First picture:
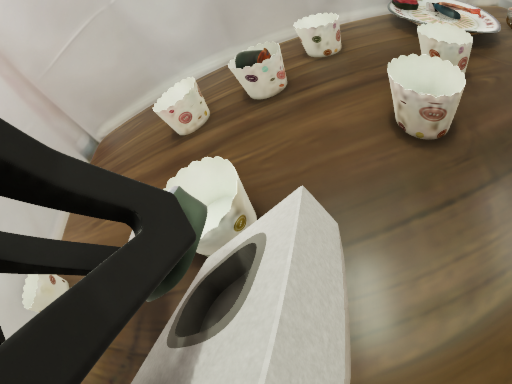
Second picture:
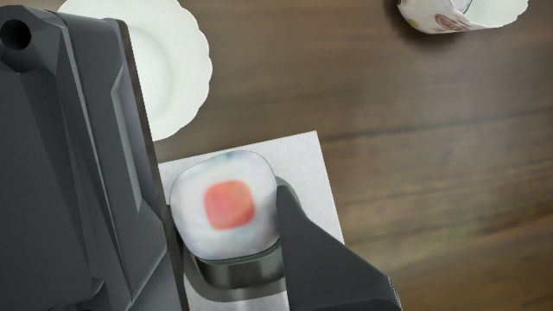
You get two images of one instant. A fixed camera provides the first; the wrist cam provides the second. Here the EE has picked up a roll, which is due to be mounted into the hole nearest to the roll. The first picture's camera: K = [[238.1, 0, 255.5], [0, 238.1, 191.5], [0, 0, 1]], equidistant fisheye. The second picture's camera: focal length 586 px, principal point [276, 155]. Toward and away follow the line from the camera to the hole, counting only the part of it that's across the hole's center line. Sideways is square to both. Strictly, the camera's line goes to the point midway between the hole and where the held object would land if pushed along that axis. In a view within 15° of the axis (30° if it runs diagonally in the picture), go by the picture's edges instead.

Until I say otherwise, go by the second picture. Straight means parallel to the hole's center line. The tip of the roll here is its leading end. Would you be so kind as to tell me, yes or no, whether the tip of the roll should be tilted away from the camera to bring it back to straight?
No
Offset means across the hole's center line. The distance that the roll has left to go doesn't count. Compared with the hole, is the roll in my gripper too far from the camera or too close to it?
It's too far from the camera.
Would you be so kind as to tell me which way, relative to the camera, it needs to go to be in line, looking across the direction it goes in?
Toward the camera
